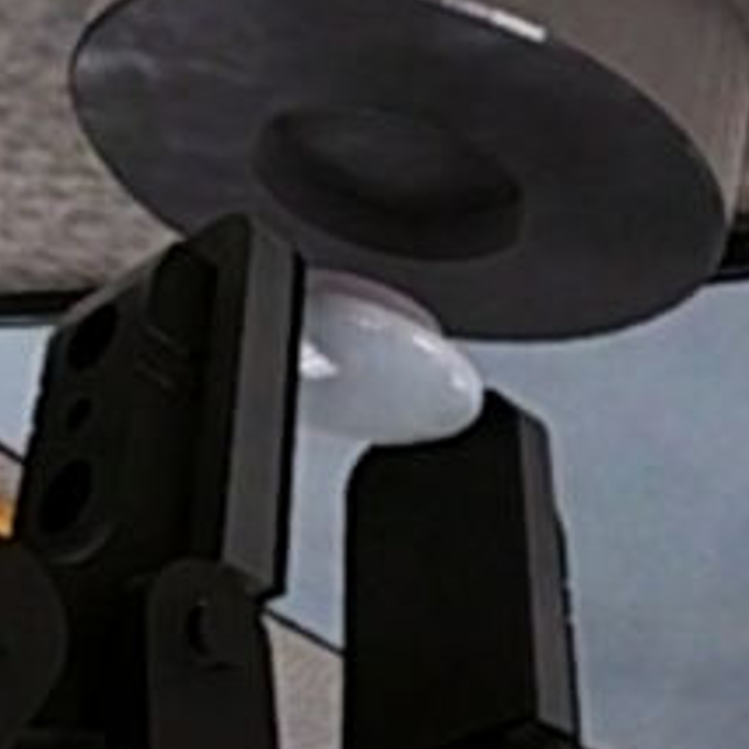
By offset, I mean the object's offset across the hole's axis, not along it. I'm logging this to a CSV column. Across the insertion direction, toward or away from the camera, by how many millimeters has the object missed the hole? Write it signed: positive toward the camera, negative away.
3.2

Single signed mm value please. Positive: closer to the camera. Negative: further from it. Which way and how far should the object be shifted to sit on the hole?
-3.2

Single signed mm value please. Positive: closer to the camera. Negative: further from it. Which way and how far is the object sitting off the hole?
3.2

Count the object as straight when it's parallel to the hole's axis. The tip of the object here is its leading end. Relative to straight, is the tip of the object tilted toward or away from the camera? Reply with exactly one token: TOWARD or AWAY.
AWAY
